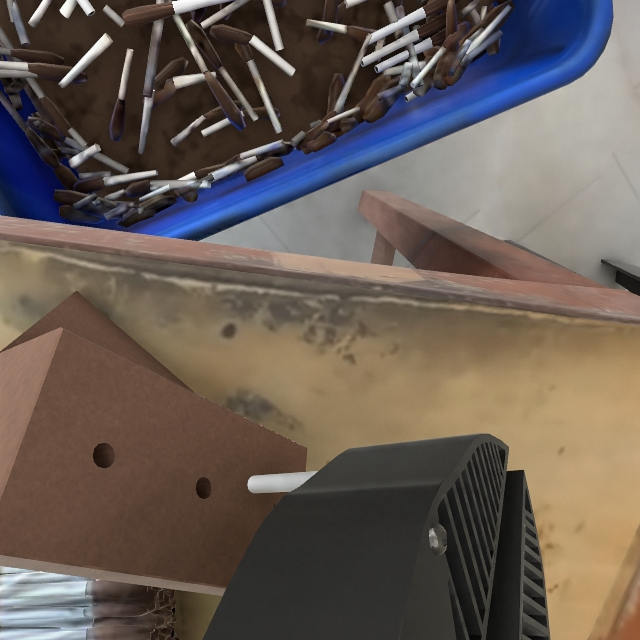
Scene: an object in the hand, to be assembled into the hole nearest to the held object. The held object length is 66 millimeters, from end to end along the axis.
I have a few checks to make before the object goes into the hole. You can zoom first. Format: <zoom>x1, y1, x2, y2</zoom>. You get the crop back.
<zoom>180, 440, 340, 600</zoom>
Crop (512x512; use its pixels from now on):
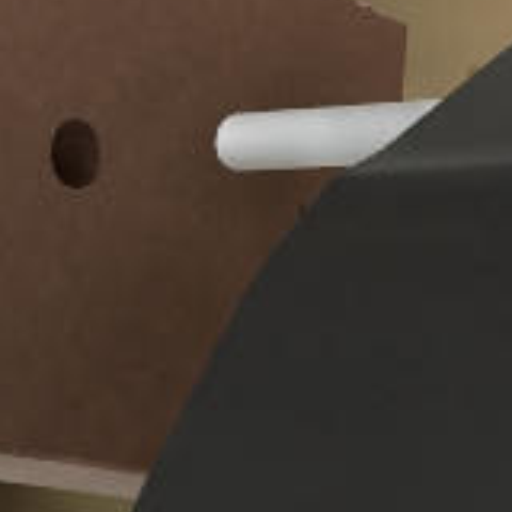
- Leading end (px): (233, 142)
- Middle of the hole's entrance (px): (76, 153)
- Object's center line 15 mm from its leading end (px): (367, 133)
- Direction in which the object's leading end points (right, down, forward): [-0.80, 0.22, 0.56]
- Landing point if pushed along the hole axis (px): (99, 157)
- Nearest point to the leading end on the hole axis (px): (211, 138)
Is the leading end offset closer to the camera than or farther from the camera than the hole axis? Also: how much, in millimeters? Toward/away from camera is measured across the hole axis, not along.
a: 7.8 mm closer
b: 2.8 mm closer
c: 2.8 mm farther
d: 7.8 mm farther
c
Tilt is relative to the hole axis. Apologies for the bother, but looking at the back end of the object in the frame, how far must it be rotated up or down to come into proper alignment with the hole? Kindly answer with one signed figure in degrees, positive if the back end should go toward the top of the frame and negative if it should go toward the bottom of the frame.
+2°
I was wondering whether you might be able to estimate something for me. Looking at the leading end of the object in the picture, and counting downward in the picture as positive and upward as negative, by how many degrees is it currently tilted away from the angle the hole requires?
-2°
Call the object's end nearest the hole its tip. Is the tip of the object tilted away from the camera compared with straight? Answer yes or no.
yes
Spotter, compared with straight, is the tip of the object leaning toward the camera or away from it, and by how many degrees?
Away from the camera, 2°
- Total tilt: 3 deg
